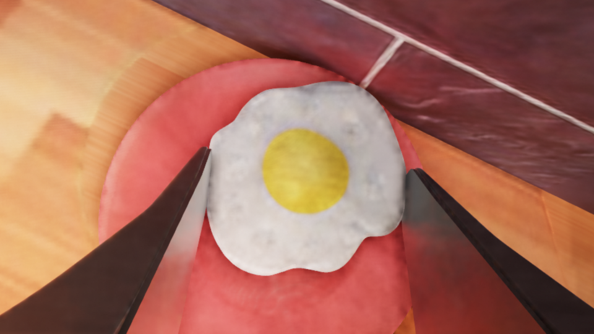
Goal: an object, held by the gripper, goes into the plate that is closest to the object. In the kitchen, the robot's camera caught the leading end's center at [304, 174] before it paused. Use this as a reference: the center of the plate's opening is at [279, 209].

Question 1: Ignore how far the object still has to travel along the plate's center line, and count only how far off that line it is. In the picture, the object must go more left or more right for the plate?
More left
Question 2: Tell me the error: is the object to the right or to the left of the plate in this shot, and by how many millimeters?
To the right, 5.9 millimeters
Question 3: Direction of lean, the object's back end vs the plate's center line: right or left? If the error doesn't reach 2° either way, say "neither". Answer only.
left
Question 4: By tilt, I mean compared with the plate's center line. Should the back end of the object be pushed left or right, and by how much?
Right, 3.9°
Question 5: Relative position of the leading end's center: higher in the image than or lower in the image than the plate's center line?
higher
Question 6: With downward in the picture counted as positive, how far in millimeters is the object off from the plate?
-9.1 mm
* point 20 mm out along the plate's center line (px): [290, 199]
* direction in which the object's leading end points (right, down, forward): [-0.11, 0.26, 0.96]
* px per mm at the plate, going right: 3.4
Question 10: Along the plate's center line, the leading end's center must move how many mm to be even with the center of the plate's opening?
Can't tell exactly when looking along the axis: about 0 to 14 mm. A look from the side would help.
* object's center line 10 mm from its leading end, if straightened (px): [311, 166]
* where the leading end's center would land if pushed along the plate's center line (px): [299, 179]
